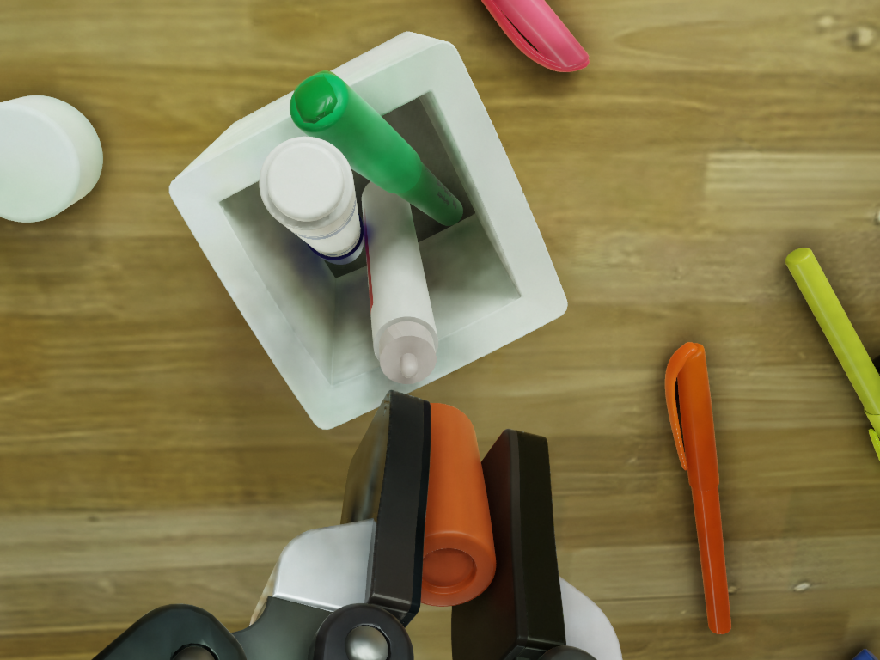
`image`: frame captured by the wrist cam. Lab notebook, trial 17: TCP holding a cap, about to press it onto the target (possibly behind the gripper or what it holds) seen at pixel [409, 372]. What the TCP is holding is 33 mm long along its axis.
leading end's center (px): (431, 439)
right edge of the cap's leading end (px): (475, 432)
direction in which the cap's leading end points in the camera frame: [-0.07, -0.46, 0.88]
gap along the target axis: 23.6 mm
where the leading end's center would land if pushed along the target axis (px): (421, 383)
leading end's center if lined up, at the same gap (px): (418, 426)

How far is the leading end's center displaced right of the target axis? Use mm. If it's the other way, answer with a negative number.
2.0

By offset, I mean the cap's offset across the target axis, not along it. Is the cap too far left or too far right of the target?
right

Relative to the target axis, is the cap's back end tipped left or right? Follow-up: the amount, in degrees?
left, 2°

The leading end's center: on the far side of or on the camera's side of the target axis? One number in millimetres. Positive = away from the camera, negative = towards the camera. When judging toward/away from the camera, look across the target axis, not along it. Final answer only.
3.0

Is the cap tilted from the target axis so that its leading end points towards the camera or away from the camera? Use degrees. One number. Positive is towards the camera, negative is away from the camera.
6

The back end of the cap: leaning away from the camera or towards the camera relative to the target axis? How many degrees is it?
away, 6°
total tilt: 6°
